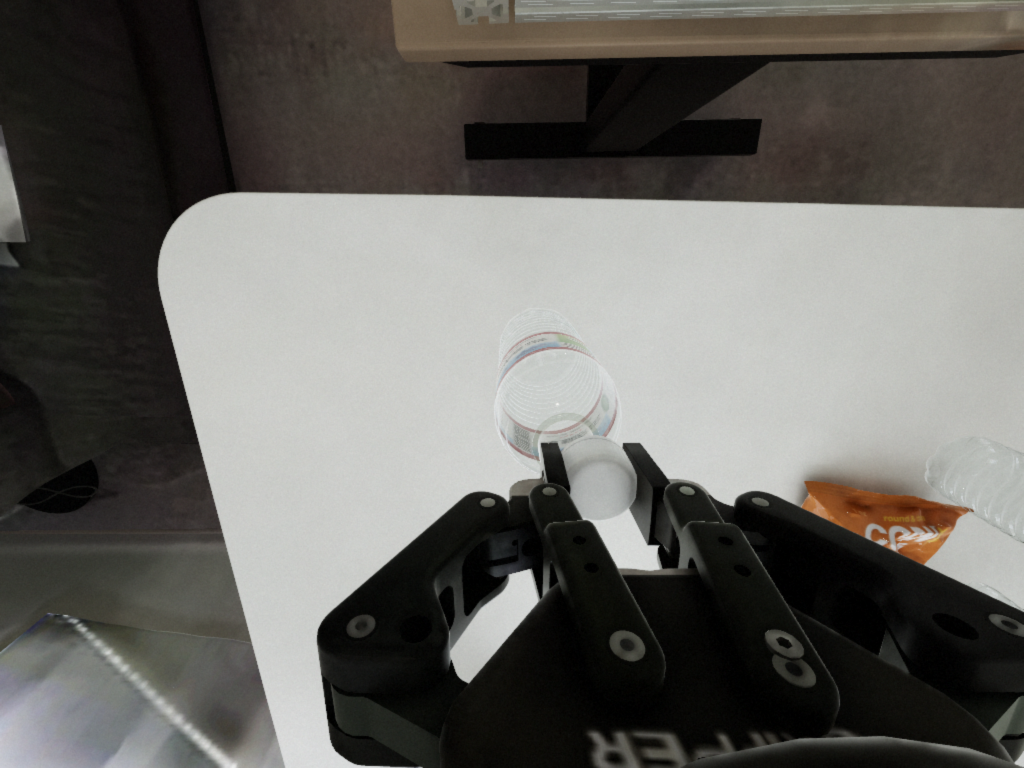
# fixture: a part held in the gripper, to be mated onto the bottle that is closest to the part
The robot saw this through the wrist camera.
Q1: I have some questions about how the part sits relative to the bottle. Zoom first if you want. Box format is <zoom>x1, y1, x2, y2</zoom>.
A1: <zoom>490, 390, 680, 580</zoom>
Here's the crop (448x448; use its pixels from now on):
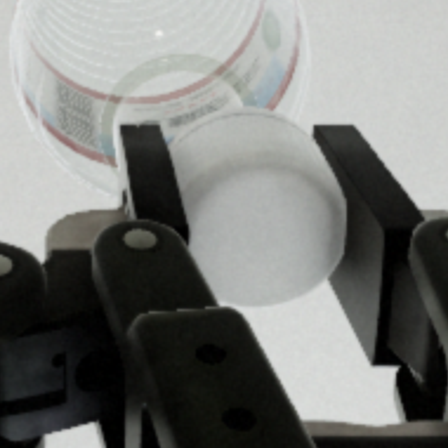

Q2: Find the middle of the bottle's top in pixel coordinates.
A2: (180, 131)

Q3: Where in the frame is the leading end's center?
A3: (240, 186)

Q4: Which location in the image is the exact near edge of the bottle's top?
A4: (157, 60)

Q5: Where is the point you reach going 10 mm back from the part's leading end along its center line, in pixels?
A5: (251, 217)

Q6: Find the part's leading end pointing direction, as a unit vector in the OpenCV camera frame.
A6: [0.00, -0.29, 0.96]

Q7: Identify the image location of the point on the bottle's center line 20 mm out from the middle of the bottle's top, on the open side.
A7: (196, 189)

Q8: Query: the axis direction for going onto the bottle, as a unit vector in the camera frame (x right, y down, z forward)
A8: [-0.01, -0.33, 0.94]

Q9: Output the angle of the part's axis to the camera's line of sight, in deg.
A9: 30.1

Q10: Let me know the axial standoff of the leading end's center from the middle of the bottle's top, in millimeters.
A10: 18.6

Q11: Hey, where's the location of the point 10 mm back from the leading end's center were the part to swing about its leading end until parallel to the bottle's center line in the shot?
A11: (252, 219)

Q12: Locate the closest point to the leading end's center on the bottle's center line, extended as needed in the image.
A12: (195, 185)

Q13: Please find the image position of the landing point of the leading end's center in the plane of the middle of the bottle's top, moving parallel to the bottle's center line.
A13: (220, 132)

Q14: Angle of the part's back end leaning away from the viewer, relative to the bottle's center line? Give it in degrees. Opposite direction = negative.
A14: -2.7

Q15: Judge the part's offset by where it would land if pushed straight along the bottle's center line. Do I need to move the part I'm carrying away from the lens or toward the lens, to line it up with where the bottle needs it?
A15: I need to move it toward the lens.

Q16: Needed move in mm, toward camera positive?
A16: 2.5 mm

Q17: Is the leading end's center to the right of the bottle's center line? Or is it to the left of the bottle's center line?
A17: right

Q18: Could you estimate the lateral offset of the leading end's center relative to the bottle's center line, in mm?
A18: 7.4
